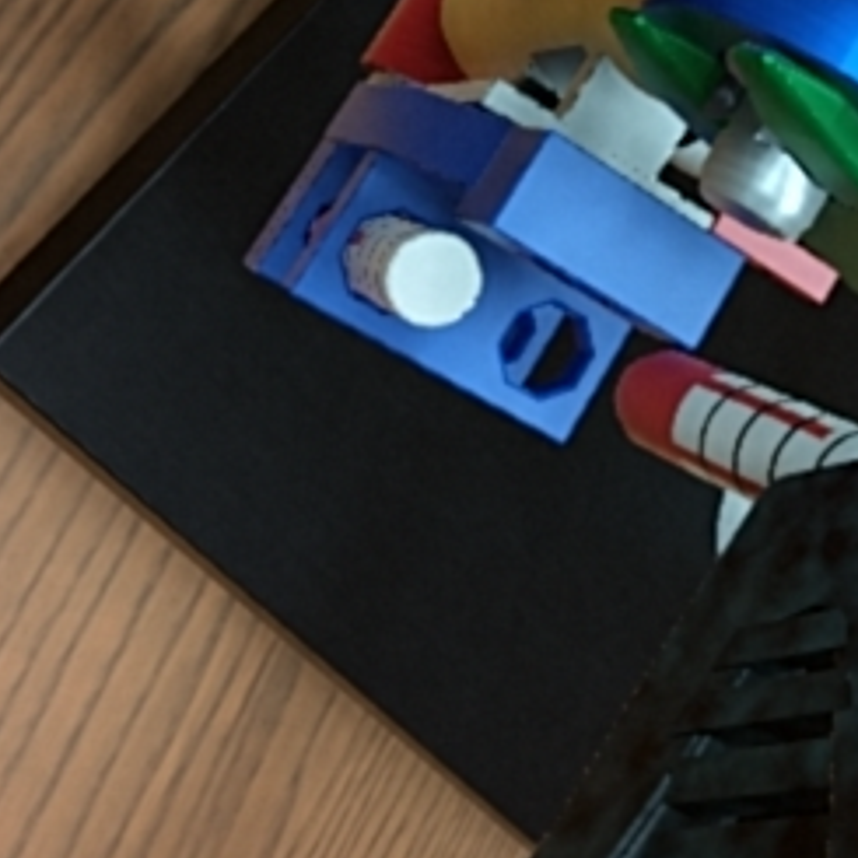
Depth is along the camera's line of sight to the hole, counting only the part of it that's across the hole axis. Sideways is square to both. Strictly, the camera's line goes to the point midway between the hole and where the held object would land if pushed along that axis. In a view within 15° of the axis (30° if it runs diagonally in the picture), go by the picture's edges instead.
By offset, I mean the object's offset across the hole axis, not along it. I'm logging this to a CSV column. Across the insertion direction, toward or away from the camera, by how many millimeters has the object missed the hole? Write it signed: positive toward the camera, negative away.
1.8

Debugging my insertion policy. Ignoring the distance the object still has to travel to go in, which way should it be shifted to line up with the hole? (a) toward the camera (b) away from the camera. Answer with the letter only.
b

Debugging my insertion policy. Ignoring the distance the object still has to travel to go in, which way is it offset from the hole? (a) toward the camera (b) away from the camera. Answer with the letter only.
a

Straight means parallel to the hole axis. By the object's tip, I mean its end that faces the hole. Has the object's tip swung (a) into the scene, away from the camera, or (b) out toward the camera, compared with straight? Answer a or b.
b

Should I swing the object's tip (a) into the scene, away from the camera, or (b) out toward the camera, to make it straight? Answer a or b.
a

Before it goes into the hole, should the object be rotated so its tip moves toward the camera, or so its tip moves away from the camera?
It should be rotated so its tip moves away from the camera.
